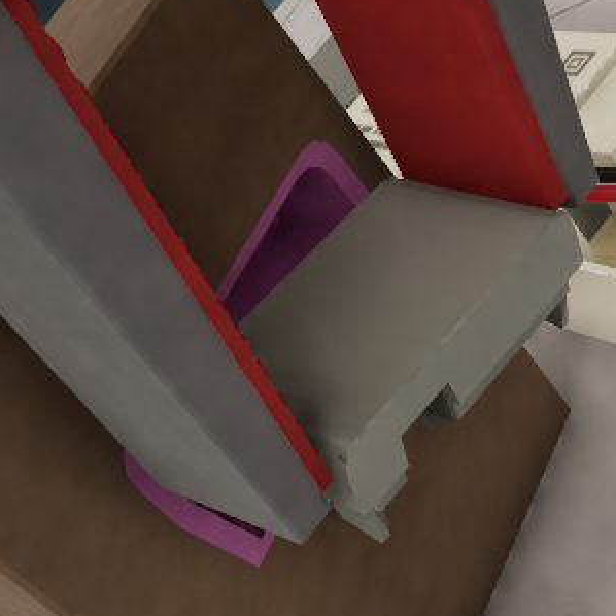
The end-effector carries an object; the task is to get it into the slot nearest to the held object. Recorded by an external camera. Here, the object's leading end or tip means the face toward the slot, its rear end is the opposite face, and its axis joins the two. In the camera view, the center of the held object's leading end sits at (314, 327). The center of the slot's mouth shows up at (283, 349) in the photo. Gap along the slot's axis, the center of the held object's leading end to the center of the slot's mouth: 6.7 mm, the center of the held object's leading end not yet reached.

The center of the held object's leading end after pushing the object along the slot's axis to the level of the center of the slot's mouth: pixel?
(274, 328)
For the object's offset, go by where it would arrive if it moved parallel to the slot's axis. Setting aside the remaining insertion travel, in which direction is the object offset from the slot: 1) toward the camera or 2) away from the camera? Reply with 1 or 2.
1
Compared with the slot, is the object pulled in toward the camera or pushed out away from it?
Pulled in
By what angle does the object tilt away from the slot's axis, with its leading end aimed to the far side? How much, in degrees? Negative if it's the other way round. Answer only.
-1.6
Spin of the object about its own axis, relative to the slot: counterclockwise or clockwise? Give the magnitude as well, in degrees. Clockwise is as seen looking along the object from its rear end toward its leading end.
Clockwise, 9.8 degrees
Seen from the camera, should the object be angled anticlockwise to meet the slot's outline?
Yes
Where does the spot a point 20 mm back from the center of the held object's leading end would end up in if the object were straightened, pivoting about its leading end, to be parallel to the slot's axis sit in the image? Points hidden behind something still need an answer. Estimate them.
(448, 322)
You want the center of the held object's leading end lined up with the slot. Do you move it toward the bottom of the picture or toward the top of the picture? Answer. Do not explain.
Down
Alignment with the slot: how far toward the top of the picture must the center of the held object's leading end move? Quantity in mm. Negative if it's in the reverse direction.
-3
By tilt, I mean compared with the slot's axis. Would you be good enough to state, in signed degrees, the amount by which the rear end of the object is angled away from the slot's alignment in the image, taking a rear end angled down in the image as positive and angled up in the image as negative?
+14.5°
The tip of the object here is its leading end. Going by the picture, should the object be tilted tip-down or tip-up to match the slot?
tip-down
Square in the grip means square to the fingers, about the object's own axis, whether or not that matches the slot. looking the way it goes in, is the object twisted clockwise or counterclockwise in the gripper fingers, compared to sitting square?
clockwise
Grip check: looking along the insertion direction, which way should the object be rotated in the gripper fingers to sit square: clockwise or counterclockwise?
Counterclockwise
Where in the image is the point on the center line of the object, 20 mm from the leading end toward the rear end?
(448, 370)
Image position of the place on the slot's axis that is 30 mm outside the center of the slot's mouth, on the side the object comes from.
(482, 346)
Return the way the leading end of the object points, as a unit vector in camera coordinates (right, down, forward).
[-0.73, -0.24, 0.64]
